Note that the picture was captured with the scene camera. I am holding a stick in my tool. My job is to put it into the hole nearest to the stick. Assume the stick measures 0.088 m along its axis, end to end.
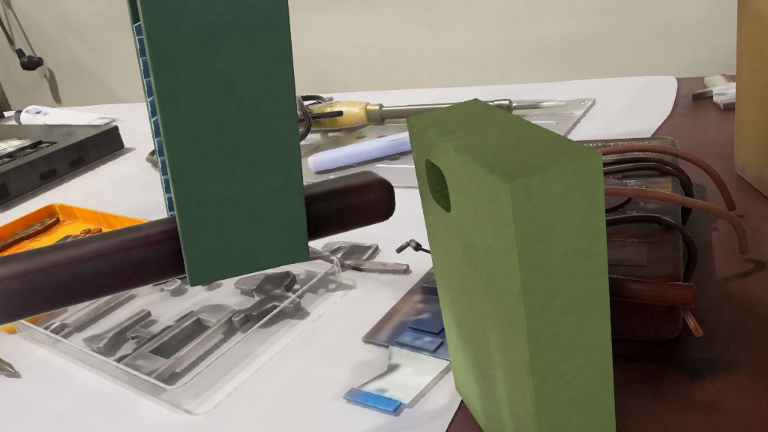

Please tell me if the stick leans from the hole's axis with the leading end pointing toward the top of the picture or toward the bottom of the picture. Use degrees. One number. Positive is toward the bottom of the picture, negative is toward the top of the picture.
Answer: 3

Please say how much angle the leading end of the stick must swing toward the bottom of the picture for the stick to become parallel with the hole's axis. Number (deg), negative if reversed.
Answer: -3

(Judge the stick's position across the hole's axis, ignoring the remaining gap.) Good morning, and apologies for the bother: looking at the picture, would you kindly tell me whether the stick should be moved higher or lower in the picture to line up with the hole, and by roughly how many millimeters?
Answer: Lower, by 2.0 mm

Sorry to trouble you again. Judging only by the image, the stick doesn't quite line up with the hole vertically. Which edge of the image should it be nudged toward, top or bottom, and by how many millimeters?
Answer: Bottom, 2.0 mm

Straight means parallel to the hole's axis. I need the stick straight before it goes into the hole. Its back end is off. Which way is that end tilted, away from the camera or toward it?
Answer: Toward the camera.

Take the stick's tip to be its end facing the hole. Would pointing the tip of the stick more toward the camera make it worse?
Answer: No

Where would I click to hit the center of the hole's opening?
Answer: (437, 185)

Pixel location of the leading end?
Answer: (388, 192)

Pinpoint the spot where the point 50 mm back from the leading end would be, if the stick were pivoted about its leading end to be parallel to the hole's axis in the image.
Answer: (173, 258)

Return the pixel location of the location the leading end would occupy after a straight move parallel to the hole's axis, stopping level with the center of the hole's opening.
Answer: (434, 177)
